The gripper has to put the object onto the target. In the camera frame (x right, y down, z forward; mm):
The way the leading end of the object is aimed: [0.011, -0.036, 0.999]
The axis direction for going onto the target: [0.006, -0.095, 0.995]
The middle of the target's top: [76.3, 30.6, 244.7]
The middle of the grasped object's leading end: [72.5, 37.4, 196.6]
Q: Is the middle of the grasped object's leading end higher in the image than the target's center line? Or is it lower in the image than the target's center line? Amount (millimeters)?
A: lower, 2.2 mm
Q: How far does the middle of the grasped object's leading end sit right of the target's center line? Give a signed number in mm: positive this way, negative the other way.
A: -3.5
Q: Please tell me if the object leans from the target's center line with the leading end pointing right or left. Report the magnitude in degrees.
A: right, 0.3°
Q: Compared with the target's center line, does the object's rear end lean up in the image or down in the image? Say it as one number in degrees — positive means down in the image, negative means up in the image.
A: -3.4
